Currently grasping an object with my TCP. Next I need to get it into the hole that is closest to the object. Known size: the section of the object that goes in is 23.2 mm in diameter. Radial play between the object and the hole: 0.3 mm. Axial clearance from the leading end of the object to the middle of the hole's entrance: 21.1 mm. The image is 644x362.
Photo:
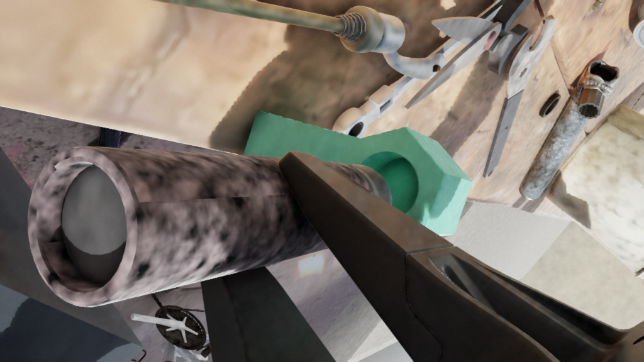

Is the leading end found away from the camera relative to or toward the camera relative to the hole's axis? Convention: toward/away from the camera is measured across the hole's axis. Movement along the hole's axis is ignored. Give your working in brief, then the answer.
Leading end at [358, 201], hole at [384, 185]
Gap along the axis ≈ 21.1 mm
Pushed straight in, it lands at [384, 204]
Its miss has a component of 2.4 px toward the camera
Scale that way ≈ 2.76 px/mm
Offset = 2.4 / 2.76 = 0.9 mm
So: toward
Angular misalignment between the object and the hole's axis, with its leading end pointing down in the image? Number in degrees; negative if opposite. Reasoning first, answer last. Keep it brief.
Leading end at [358, 201]
50 mm back along its center line: [267, 208]
If it were straight, that would be at [263, 191]
The difference has a component of 15.9 px down in the image
At about 4.48 px/mm, that's 15.9 / 4.48 = 3.5 mm
Its rear end leans asin(3.5 / 50) = 4° that way, so its leading end points up in the image
So: -4
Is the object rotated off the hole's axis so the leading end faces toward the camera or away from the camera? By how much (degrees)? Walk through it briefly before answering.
Leading end at [358, 201]
50 mm back along its center line: [267, 208]
If it were straight, that would be at [263, 191]
The difference has a component of 5.8 px toward the camera
At about 3.71 px/mm, that's 5.8 / 3.71 = 1.6 mm
Its rear end leans asin(1.6 / 50) = 2° that way, so its leading end points away from the camera
So: away, 2°
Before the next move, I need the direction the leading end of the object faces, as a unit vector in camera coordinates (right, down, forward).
[0.46, 0.00, 0.89]
